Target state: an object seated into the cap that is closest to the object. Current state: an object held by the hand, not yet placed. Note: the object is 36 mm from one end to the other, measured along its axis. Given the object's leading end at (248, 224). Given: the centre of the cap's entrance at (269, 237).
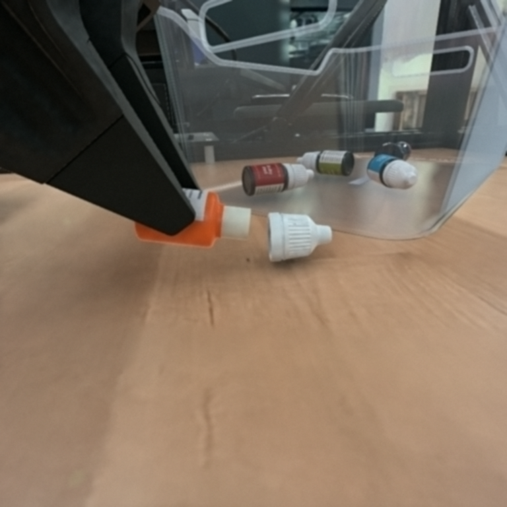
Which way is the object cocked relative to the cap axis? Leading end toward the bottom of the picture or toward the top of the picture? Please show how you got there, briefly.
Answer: Leading end at (248, 224)
10 mm back along its center line: (219, 221)
If it were straight, that would be at (219, 225)
The difference has a component of 4.7 px toward the top of the picture
At about 2.96 px/mm, that's 4.7 / 2.96 = 1.6 mm
Its tail end leans asin(1.6 / 10) = 9° that way, so its leading end points toward the bottom of the picture
Answer: Down
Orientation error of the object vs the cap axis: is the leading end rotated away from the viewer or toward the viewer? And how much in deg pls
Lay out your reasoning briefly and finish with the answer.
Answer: If it were straight, the object would be seen about 90° from end-on
It's seen about 88° from end-on
Its tail end leans 90 - 88 = 2° toward the viewer, so its leading end points away from the viewer
Answer: Away, 2°
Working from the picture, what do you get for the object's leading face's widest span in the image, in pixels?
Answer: 32 px
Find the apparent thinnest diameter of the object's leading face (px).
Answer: 1 px
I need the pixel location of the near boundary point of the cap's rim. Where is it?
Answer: (271, 237)
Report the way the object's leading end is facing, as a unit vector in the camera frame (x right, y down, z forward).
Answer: [0.99, 0.11, 0.05]
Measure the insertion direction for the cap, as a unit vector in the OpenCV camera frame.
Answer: [1.00, -0.05, 0.02]
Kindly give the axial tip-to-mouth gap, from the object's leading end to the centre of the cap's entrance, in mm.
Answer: 7.1 mm
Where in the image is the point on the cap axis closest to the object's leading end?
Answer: (249, 238)
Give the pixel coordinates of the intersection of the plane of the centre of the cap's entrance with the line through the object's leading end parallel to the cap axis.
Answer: (269, 223)
